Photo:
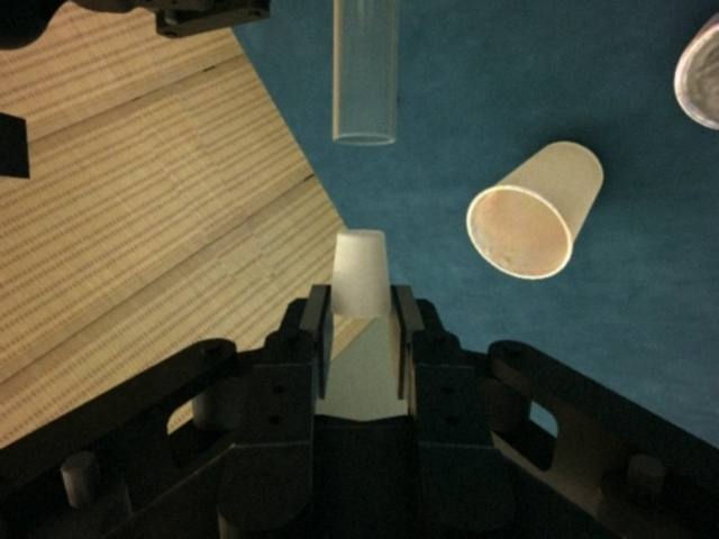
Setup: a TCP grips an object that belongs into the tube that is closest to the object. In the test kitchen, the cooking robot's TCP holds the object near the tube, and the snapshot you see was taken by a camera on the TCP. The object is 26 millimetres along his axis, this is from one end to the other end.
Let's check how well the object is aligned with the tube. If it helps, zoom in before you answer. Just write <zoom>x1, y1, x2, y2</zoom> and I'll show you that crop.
<zoom>210, 70, 500, 360</zoom>
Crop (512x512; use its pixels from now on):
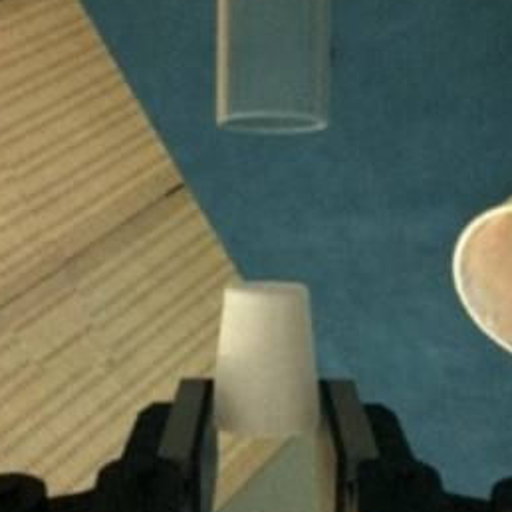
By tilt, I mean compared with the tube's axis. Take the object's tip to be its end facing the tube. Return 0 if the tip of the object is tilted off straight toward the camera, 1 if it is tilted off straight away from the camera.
0
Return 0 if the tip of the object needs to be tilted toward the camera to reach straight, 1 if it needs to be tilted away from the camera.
1
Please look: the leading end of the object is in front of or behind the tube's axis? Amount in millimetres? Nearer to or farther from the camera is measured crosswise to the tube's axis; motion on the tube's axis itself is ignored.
Unclear from this view: somewhere between 15 mm in front and 5 mm in front. I'd look again from closer, or from another side.
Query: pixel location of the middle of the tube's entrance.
[272, 126]
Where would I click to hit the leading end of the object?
[267, 285]
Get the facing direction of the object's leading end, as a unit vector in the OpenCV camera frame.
[0.01, -0.98, -0.19]
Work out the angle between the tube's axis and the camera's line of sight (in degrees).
81°
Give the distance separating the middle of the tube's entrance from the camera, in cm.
16.0 cm
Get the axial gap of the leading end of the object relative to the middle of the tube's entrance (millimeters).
30 mm
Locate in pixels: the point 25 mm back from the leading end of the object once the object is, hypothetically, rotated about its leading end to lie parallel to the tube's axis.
[265, 419]
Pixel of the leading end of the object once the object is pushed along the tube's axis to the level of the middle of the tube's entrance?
[269, 118]
